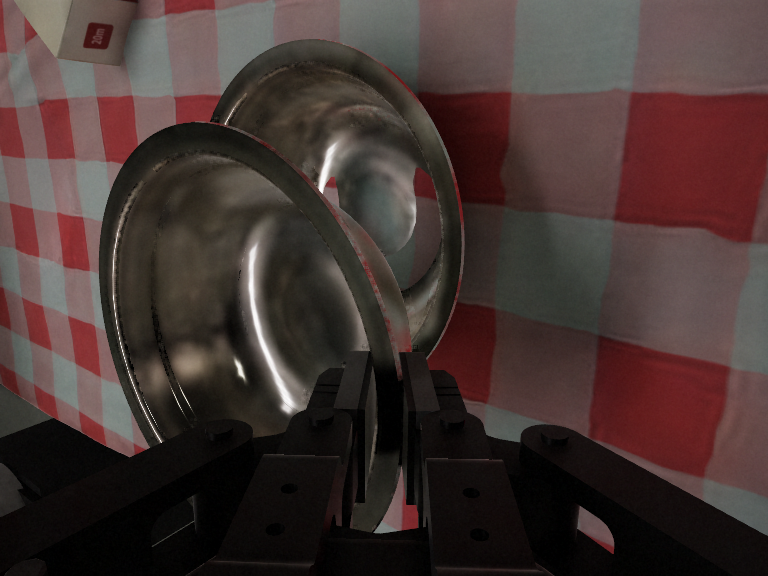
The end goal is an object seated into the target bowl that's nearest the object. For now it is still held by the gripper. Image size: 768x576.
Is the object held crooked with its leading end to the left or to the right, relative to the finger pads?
right
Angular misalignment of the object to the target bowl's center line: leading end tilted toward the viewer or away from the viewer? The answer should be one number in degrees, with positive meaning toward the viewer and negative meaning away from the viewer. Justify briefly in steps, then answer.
Leading end at (321, 317)
30 mm back along its center line: (255, 342)
If it were straight, that would be at (255, 341)
The difference has a component of 0.5 px away from the viewer
At about 1.98 px/mm, that's 0.5 / 1.98 = 0.3 mm
Its back end leans asin(0.3 / 30) = 1° that way, so its leading end points toward the viewer
So: 1
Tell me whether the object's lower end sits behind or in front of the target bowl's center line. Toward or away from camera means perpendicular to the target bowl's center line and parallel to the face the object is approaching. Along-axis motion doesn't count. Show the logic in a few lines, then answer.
Leading end at (321, 317), target bowl at (308, 228)
Gap along the axis ≈ 14.8 mm
Pushed straight in, it lands at (348, 307)
Its miss has a component of 16.6 px toward the viewer
Scale that way ≈ 1.91 px/mm
Offset = 16.6 / 1.91 = 8.7 mm
So: in front
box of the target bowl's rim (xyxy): [208, 59, 443, 379]
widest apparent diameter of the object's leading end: 204 px
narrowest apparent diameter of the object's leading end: 140 px
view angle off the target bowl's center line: 45°
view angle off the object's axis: 47°
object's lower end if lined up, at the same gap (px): (279, 233)
